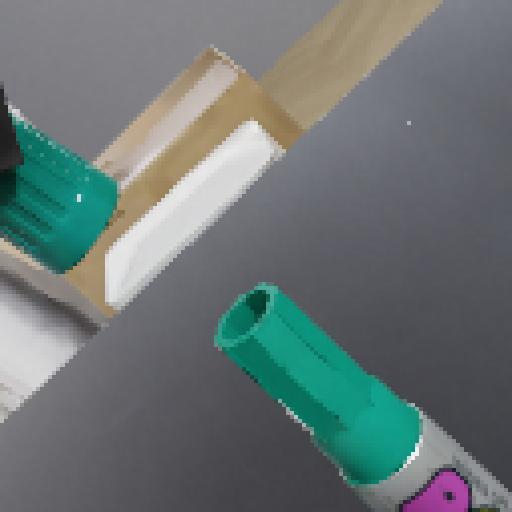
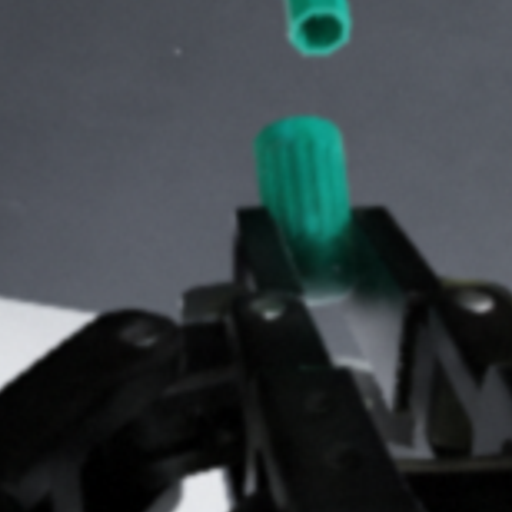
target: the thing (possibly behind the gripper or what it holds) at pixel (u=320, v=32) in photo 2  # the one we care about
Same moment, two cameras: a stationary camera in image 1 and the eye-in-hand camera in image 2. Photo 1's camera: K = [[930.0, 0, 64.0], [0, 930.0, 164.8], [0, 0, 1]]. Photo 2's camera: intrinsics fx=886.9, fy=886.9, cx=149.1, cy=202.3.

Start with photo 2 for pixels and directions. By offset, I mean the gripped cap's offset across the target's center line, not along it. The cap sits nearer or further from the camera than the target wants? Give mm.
Further, 4.4 mm.
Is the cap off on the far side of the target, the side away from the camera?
Yes
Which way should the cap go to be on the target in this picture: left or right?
right
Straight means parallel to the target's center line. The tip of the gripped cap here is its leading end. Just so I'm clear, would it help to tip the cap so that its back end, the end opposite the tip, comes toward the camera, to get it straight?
Yes
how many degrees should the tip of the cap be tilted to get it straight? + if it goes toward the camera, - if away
-9°
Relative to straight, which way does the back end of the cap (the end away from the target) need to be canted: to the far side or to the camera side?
Camera side
